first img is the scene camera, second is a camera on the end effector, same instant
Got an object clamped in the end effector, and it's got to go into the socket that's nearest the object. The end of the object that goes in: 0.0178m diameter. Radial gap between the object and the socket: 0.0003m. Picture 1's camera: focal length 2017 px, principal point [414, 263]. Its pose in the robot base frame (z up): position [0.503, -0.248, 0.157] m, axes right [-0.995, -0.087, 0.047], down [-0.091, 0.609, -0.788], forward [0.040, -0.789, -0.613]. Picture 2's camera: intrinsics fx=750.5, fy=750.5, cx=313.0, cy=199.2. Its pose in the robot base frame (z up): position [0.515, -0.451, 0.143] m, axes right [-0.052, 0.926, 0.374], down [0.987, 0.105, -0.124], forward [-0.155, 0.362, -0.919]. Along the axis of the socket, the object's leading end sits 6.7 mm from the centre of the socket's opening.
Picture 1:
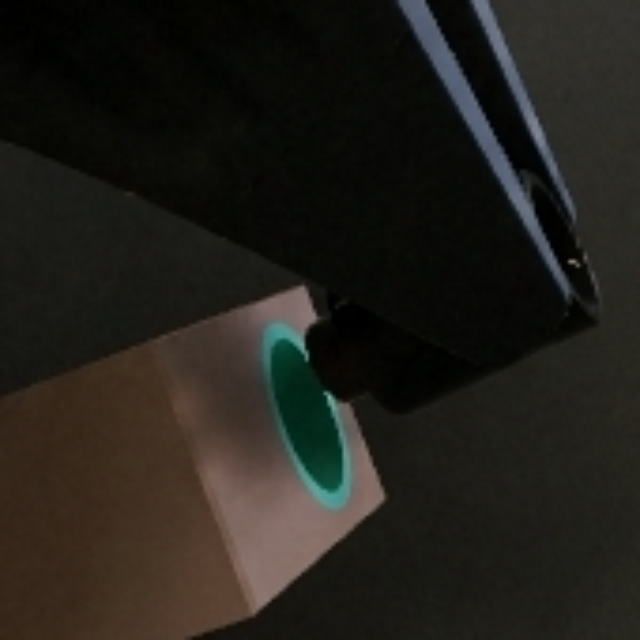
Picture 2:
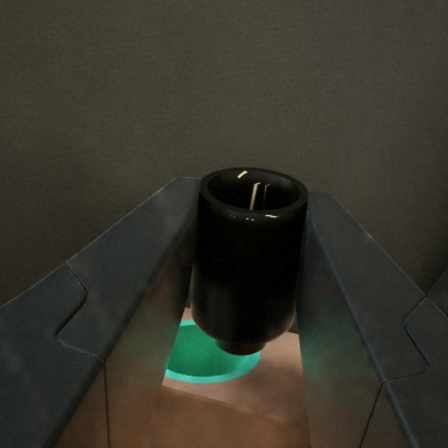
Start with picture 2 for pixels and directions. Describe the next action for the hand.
Tilt the object's rear end 6 degrees farther from the camera, pivoting on its leading end. Move the object 7 mm left and 7 mm farther from the camera. Then slide it straight in.
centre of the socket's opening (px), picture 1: [307, 414]
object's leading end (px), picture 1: [325, 366]
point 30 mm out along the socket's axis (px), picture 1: [552, 325]
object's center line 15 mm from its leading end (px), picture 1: [445, 306]
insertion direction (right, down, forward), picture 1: [-0.91, 0.34, 0.24]
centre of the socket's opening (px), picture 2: [200, 349]
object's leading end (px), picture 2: [240, 340]
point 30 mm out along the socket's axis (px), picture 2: [213, 198]
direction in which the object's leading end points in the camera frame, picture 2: [-0.12, 0.90, 0.42]
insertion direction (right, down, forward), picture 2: [-0.12, 0.94, 0.32]
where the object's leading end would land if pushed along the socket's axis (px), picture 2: [236, 373]
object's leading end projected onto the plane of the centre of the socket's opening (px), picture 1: [269, 386]
